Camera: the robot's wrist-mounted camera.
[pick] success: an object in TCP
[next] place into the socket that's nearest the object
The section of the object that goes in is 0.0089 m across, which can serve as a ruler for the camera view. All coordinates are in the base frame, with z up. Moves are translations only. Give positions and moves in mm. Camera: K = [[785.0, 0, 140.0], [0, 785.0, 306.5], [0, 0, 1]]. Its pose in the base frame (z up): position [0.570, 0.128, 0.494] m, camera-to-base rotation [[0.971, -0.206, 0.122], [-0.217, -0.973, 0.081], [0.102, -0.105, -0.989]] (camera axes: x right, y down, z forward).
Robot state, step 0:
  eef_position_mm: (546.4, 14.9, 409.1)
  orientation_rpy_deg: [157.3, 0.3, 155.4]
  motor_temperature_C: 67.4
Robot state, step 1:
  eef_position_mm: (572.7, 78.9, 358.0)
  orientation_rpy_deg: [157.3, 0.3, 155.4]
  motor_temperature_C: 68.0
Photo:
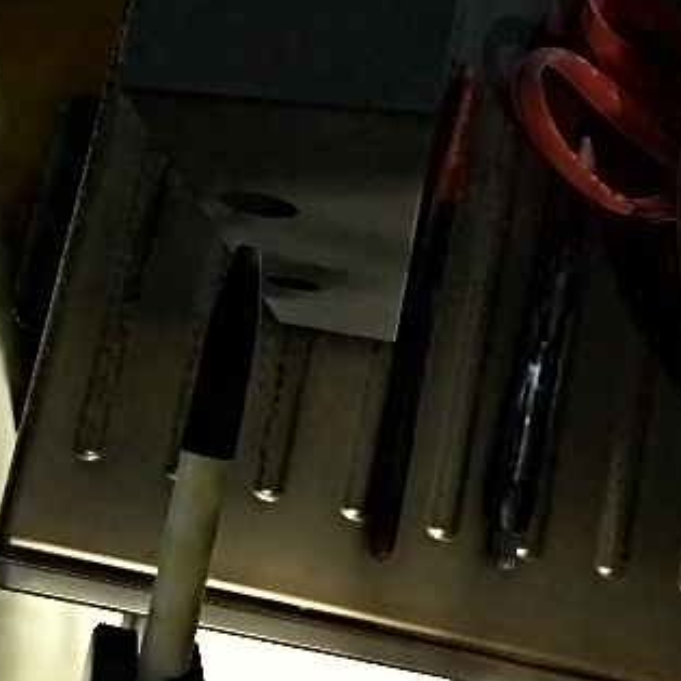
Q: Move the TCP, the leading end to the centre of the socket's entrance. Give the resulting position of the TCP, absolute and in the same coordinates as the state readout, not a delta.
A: (575.2, 85.2, 359.6)
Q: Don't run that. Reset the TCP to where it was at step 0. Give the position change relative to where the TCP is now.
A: (-26.3, -64.0, 51.1)
